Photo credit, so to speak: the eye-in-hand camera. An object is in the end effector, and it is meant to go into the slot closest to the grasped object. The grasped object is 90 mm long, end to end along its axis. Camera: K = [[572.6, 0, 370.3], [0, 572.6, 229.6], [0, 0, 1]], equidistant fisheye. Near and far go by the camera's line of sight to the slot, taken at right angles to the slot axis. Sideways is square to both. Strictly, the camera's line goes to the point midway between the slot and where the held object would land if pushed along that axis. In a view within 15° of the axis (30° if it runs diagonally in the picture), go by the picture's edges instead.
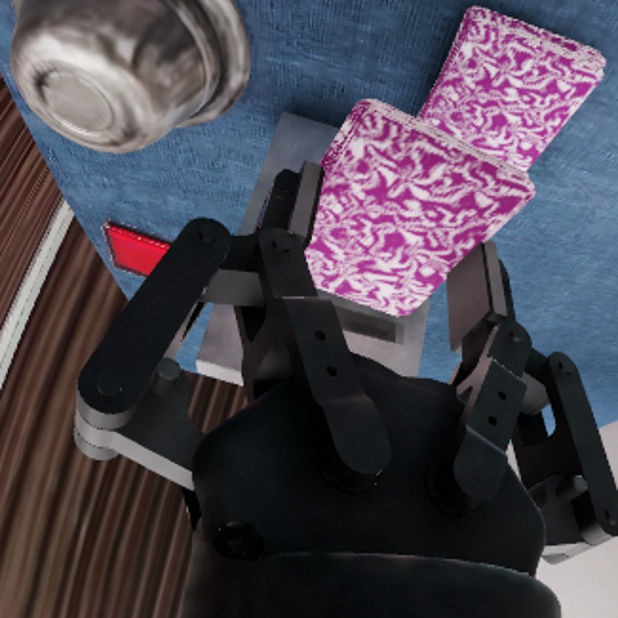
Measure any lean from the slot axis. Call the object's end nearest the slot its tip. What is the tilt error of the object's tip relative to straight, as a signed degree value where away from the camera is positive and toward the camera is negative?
-12°
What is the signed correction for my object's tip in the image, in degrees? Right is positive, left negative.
7°
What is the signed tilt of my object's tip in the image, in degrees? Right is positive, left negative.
-7°
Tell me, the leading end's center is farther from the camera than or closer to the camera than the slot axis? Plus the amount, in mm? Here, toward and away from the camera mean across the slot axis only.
4.9 mm farther
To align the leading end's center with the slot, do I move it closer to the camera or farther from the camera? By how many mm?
4.9 mm closer
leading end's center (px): [334, 289]
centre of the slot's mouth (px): [323, 314]
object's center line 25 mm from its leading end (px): [361, 257]
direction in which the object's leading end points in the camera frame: [-0.44, 0.55, 0.71]
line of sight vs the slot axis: 22°
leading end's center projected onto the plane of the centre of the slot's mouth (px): [326, 303]
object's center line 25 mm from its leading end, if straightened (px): [347, 263]
